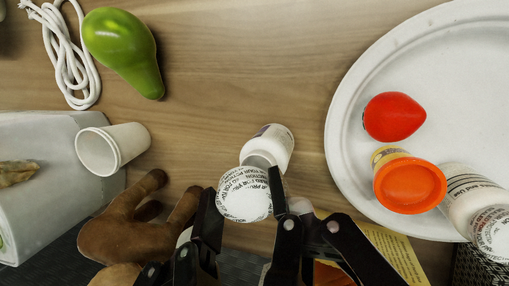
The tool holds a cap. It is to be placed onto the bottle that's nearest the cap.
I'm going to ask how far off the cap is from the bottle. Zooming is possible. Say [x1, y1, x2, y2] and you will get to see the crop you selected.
[220, 100, 330, 210]
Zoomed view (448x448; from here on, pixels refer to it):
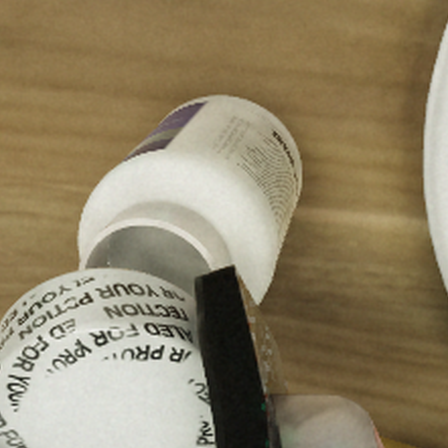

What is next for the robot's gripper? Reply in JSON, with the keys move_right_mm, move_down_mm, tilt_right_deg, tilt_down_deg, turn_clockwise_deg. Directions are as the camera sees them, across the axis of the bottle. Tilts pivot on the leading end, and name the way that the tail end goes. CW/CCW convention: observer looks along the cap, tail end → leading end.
{"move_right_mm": -1.3, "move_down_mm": 4.1, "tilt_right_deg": -17, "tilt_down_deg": -14, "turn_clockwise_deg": 0}
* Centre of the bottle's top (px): (149, 289)
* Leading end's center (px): (105, 349)
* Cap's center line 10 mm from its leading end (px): (104, 393)
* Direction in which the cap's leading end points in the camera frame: [-0.02, -0.54, 0.84]
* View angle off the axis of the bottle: 30°
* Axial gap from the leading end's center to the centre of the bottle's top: 32.6 mm
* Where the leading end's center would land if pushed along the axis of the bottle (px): (155, 271)
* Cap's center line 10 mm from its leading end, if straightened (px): (86, 380)
